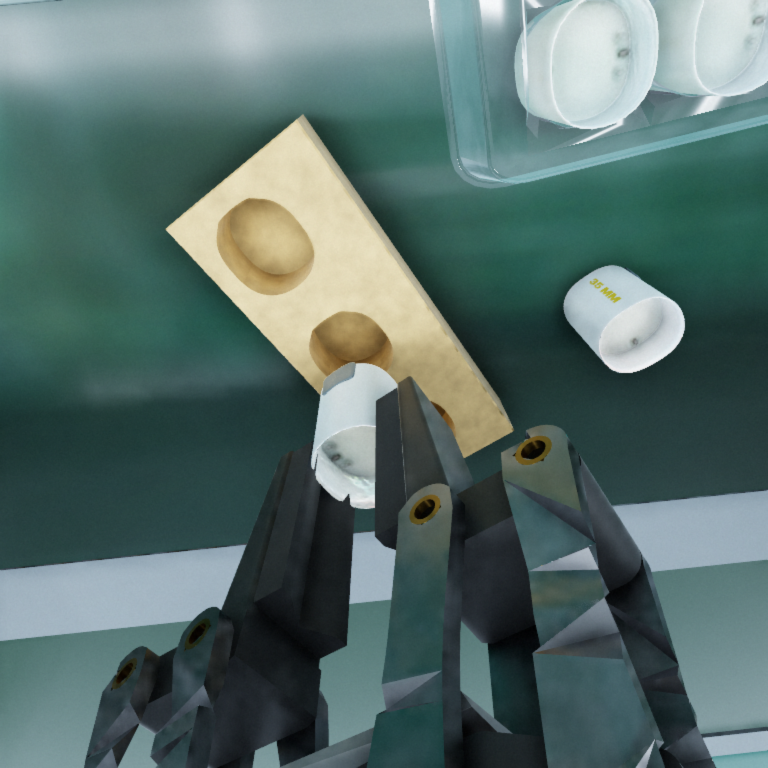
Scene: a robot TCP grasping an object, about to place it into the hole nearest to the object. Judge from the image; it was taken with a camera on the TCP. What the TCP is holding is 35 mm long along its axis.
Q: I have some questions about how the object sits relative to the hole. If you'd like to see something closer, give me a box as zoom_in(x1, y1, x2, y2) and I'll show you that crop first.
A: zoom_in(240, 260, 480, 500)
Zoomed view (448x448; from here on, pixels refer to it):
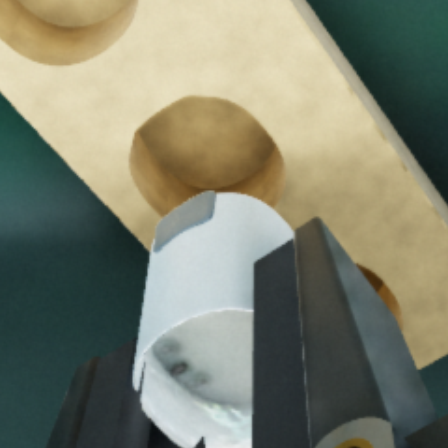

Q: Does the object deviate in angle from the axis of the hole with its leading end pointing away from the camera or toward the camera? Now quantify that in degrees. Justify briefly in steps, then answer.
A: Leading end at (230, 259)
30 mm back along its center line: (231, 365)
If it were straight, that would be at (235, 367)
The difference has a component of 1.5 px toward the camera
At about 5.06 px/mm, that's 1.5 / 5.06 = 0.3 mm
Its tail end leans asin(0.3 / 30) = 1° that way, so its leading end points away from the camera
Final answer: Away, 1°

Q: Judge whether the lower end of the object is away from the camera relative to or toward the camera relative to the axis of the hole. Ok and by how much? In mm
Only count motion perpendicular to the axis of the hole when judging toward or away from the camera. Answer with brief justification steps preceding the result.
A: Leading end at (230, 259), hole at (207, 169)
Gap along the axis ≈ 22.0 mm
Pushed straight in, it lands at (226, 199)
Its miss has a component of 30.7 px away from the camera
Scale that way ≈ 4.42 px/mm
Offset = 30.7 / 4.42 = 6.9 mm
Final answer: Away, 6.9 mm

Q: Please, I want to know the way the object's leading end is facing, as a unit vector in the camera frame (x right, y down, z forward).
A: [-0.05, -0.52, 0.86]

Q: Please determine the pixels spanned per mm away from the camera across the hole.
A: 4.5
